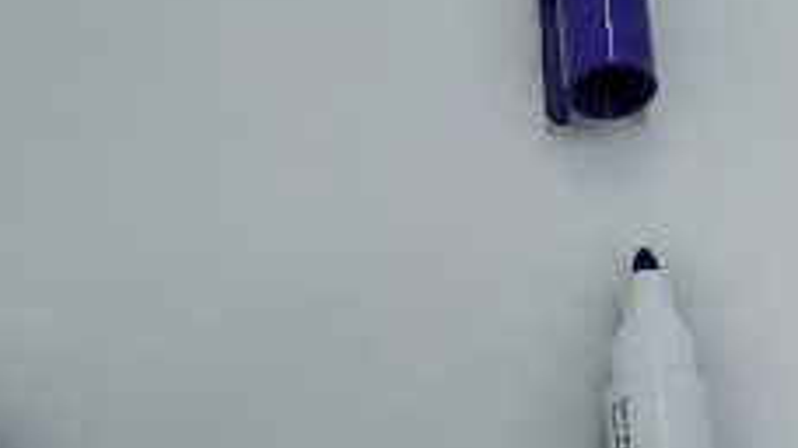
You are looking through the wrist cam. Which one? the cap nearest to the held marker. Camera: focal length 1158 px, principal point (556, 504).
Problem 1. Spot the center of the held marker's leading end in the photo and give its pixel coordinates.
(643, 248)
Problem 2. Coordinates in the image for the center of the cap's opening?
(611, 92)
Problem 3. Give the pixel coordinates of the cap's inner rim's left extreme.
(571, 97)
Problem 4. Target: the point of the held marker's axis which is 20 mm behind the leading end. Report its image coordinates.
(652, 348)
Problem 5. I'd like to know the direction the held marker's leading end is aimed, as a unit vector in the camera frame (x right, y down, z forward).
[-0.03, -0.87, 0.49]
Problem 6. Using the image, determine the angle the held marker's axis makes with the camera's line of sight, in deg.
49°
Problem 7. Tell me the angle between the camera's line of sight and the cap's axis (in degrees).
53°
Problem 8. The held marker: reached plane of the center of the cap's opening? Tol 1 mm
No
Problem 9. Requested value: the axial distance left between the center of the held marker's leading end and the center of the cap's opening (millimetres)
28.0 mm
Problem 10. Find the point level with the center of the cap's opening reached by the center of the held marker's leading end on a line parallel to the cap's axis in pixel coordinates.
(628, 102)
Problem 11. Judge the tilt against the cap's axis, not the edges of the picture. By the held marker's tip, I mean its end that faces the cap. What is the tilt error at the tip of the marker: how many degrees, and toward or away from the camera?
12° away from the camera
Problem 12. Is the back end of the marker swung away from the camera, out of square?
No
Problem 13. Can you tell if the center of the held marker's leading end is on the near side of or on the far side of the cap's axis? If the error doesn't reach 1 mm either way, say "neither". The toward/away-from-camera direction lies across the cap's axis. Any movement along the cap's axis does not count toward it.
Far side
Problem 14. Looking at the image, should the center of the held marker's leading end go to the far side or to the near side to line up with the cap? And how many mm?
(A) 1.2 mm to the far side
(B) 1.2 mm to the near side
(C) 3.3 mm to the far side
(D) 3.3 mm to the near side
D
